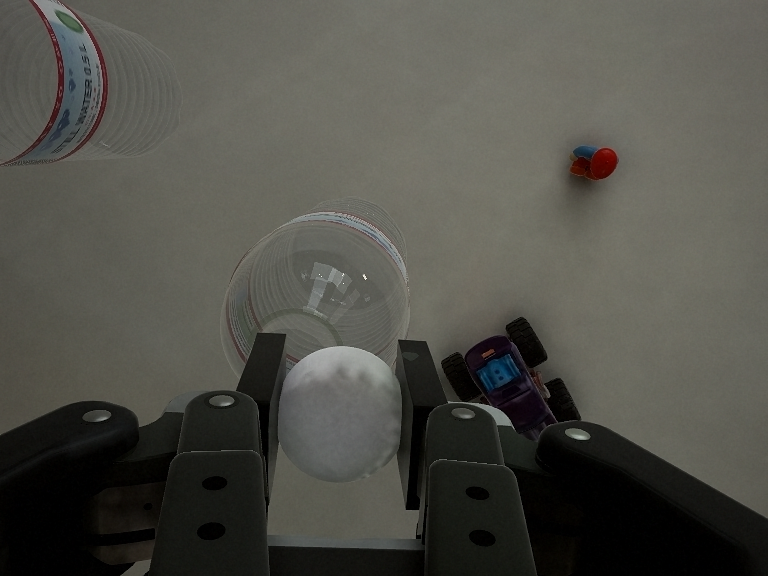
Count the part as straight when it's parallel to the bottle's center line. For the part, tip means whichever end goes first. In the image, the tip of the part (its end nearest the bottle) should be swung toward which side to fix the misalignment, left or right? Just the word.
right
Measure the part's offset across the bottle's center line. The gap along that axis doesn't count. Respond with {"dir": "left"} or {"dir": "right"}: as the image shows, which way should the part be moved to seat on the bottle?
{"dir": "left"}
